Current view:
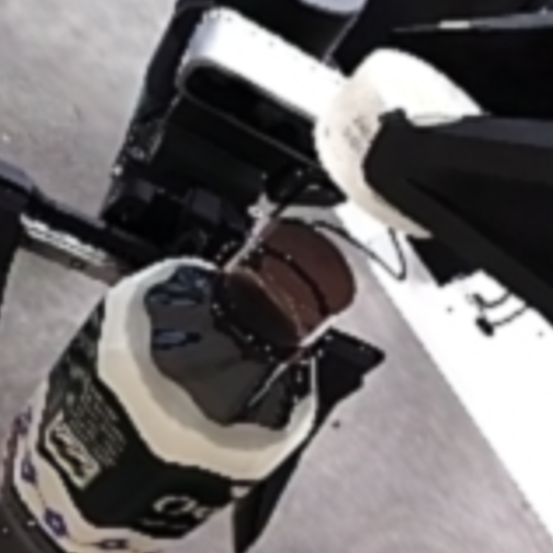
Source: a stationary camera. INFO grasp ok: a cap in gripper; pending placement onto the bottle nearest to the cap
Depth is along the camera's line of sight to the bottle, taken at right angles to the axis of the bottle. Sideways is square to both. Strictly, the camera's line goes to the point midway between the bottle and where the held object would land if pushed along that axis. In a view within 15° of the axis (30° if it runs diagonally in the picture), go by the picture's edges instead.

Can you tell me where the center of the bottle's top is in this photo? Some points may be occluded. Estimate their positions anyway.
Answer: (308,263)
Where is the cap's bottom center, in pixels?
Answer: (381,172)
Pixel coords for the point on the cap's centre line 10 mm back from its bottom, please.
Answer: (419,132)
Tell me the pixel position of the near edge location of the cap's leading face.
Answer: (352,201)
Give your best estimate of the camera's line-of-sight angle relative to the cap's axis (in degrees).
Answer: 64
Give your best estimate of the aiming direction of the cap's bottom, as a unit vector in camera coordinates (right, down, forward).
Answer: [-0.48, 0.54, 0.69]
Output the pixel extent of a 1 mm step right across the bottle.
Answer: 4.9
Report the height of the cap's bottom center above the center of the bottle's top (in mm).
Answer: 25.0
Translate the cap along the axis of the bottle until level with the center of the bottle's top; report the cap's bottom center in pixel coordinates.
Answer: (302,253)
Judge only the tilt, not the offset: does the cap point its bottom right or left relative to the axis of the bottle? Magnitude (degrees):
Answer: 1° right
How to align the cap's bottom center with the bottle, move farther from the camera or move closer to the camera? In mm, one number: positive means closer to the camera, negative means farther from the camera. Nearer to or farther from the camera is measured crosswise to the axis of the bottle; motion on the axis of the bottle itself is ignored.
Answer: 0.9
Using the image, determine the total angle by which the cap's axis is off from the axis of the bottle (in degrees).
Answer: 1
